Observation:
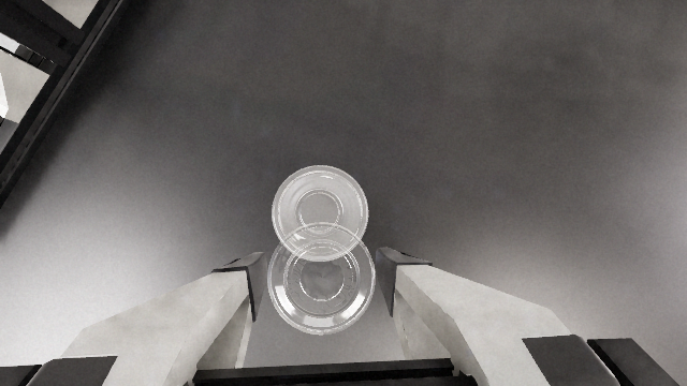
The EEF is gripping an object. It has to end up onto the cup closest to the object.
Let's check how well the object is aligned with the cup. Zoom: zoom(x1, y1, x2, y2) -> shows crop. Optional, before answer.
zoom(240, 26, 600, 386)
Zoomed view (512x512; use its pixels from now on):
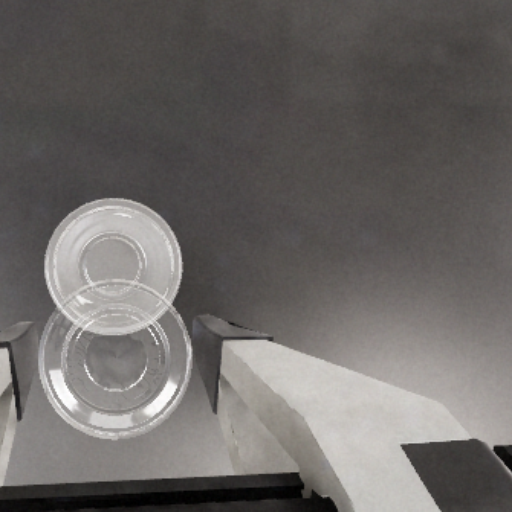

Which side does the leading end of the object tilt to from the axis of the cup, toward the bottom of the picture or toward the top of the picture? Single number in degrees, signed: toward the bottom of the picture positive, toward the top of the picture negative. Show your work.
Leading end at [115, 357]
10 mm back along its center line: [115, 358]
If it were straight, that would be at [116, 363]
The difference has a component of 5.0 px toward the top of the picture
At about 3.48 px/mm, that's 5.0 / 3.48 = 1.4 mm
Its rear end leans asin(1.4 / 10) = 8° that way, so its leading end points toward the bottom of the picture
So: 8

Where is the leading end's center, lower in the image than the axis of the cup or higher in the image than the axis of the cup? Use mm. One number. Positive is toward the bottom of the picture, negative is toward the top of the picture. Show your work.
Leading end at [115, 357], cup at [114, 266]
Gap along the axis ≈ 4.5 mm
Pushed straight on, it lands at [115, 354]
Its miss has a component of 88.1 px toward the bottom of the picture
Scale that way ≈ 3.16 px/mm
Offset = 88.1 / 3.16 = 27.9 mm
So: 27.9
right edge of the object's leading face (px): [193, 356]
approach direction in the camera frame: [-0.08, 0.04, 1.00]
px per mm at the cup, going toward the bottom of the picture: 3.1
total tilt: 8 degrees
